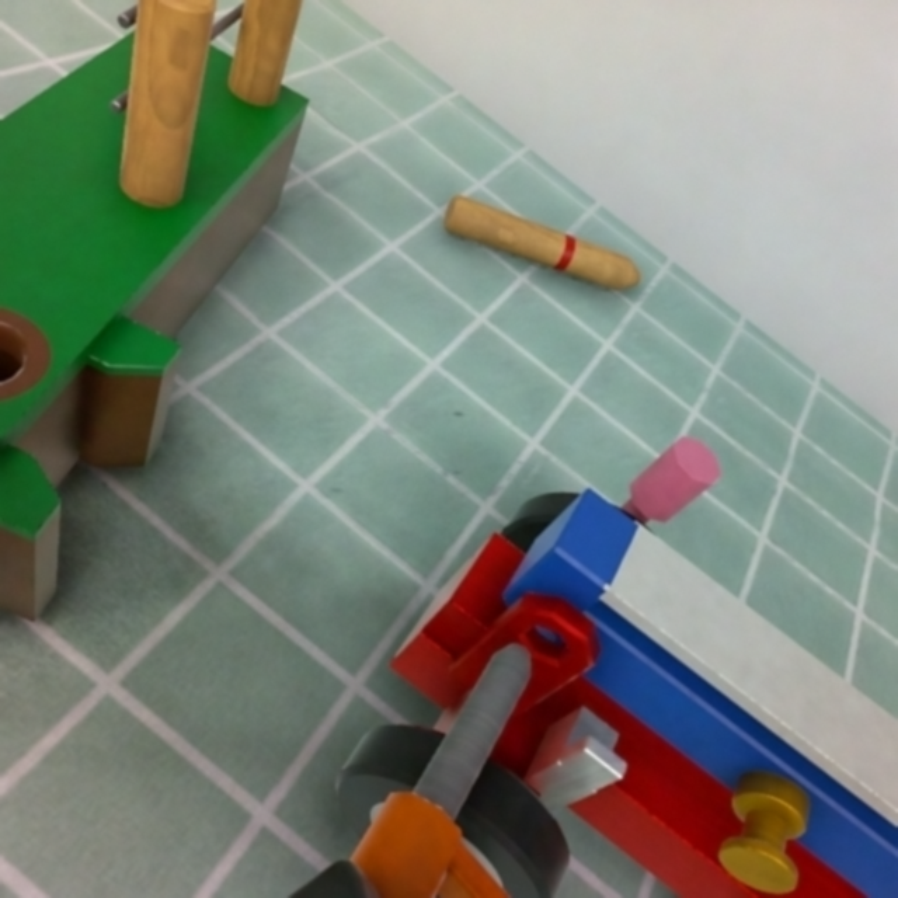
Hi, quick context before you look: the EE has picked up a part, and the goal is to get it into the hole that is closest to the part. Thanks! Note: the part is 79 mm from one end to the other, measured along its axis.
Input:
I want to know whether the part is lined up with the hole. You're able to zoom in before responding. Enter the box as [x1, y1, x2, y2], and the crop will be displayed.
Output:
[400, 540, 640, 780]
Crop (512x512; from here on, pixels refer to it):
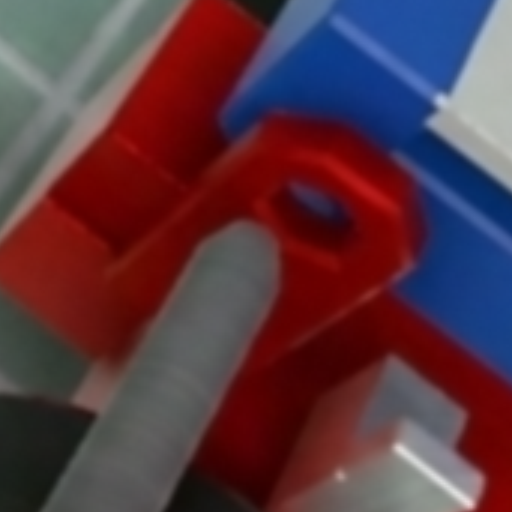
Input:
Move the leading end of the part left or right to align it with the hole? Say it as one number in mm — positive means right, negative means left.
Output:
4
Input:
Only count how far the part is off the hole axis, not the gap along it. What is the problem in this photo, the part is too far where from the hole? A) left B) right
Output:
A
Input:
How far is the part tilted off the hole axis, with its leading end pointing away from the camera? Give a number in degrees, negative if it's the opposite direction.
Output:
1
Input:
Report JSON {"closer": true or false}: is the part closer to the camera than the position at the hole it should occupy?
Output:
{"closer": true}
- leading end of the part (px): (256, 237)
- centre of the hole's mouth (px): (310, 225)
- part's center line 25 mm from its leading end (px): (130, 461)
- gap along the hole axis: 6 mm
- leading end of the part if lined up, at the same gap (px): (284, 275)
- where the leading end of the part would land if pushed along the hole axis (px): (283, 188)
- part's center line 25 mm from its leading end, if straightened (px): (131, 465)
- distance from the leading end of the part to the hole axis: 5 mm
